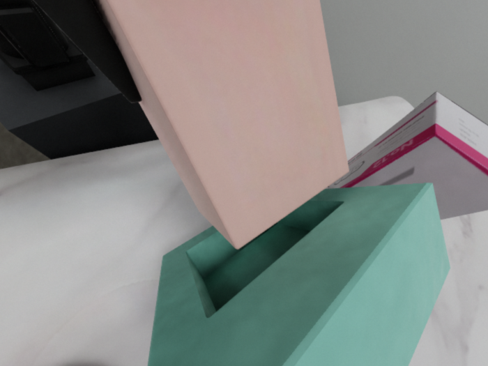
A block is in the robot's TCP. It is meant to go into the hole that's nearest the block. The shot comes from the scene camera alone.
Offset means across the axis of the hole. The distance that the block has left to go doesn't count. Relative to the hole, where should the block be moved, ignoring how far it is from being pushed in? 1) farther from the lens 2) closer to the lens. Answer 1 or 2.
2

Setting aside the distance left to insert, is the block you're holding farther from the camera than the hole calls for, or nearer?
Farther

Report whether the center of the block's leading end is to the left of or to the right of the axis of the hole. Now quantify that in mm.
right, 12.9 mm

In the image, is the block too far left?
No

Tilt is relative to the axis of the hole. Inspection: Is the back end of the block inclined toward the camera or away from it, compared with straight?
The back end is inclined 7° toward the camera.

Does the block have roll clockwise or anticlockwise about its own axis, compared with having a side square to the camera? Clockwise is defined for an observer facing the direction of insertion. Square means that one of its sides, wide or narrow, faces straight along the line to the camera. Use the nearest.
anticlockwise

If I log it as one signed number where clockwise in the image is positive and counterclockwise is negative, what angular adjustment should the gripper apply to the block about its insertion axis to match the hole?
-2°

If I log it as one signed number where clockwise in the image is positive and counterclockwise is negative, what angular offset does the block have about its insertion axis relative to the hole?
2°

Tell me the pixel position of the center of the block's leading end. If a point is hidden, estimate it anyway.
[263, 195]

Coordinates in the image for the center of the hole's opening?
[251, 230]

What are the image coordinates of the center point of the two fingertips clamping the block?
[208, 84]

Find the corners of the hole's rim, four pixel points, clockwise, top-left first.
[185, 251], [267, 199], [345, 201], [205, 322]

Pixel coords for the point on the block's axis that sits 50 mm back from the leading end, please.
[223, 91]

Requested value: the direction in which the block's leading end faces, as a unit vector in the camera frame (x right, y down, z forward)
[0.35, 0.88, 0.33]

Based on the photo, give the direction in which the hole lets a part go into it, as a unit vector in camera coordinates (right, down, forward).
[0.41, 0.89, 0.21]

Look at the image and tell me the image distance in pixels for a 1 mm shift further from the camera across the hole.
0.8

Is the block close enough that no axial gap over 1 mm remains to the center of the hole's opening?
no

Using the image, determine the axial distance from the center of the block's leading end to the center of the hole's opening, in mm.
11.2 mm

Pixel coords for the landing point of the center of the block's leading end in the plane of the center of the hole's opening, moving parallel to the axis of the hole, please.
[271, 213]

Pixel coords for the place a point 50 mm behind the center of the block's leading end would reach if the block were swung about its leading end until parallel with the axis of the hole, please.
[219, 99]
